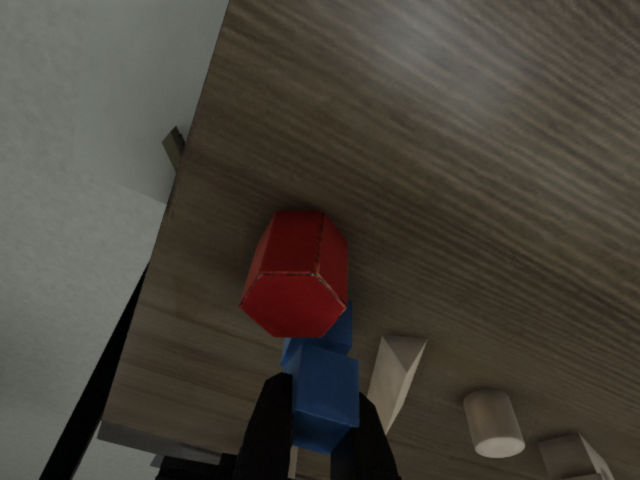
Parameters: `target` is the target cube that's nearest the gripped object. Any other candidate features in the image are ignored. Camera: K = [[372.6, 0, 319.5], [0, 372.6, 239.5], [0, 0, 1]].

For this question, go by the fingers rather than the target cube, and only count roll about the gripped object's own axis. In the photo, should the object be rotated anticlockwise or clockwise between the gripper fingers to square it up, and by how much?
It should be rotated 8° anticlockwise between the fingers.

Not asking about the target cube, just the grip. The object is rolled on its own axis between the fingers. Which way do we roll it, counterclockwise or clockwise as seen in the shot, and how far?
Counterclockwise, 8°

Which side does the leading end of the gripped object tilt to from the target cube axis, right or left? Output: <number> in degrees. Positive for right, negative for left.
0

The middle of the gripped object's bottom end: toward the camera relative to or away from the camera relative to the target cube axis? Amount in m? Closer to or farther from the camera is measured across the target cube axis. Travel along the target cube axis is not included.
0.0090 m toward

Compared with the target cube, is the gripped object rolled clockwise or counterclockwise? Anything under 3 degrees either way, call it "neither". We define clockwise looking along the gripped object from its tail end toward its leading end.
clockwise

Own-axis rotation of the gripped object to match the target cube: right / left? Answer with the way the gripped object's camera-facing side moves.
left

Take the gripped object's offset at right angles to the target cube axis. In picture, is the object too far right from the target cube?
Yes
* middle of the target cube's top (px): (314, 356)
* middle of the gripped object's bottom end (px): (318, 366)
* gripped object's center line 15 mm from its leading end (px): (315, 398)
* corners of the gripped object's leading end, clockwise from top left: (303, 341), (359, 359), (331, 389), (279, 373)
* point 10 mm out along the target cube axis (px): (313, 374)
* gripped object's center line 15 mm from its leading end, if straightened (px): (315, 398)
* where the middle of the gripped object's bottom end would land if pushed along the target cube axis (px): (320, 345)
